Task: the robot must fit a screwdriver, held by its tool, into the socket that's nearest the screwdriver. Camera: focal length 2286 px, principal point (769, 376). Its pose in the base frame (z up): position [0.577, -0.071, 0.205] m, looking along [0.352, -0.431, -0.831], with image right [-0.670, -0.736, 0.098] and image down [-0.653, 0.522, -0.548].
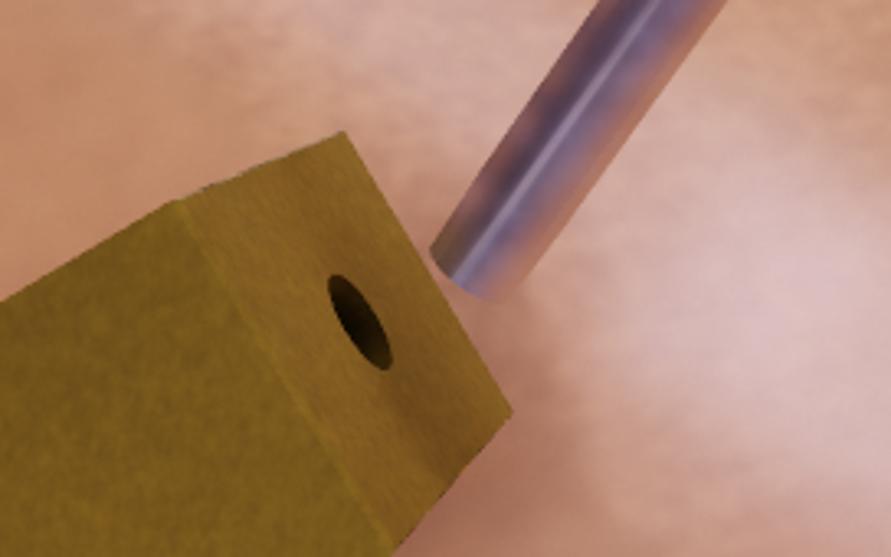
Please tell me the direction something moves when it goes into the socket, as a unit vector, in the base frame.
[0.34, 0.80, -0.49]
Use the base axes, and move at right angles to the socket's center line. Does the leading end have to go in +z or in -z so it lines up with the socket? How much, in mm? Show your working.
Move down in the image ≈ -1.0 mm, along [-0.86, 0.04, -0.51]
Move away from the camera ≈ 2.8 mm, along [0.39, -0.60, -0.70]
z: -1.0 × -0.51 + 2.8 × -0.7 = -1.4 mm
Final answer: -z, 1.4 mm
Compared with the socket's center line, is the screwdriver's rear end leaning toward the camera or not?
yes
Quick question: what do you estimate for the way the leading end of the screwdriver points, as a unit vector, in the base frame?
[0.01, 0.69, -0.72]
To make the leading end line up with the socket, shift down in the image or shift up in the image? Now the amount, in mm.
up, 1.0 mm
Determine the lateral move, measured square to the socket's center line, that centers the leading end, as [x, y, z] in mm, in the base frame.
[2.0, -1.7, -1.5]
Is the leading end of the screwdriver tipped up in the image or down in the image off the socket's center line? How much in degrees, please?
down, 23°
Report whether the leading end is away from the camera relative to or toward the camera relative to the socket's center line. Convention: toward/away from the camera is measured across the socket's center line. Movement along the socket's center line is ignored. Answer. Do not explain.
toward
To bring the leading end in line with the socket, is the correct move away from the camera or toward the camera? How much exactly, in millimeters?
away, 2.8 mm
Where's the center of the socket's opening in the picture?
(360, 322)
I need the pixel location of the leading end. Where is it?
(469, 274)
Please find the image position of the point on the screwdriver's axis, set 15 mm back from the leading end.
(571, 130)
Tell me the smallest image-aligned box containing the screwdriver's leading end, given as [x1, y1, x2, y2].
[428, 243, 509, 305]
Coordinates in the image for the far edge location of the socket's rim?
(375, 313)
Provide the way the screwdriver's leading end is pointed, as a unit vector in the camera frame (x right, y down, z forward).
[-0.58, 0.75, 0.30]
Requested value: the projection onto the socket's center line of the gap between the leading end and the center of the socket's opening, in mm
11.1 mm
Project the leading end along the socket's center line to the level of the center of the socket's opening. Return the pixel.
(357, 338)
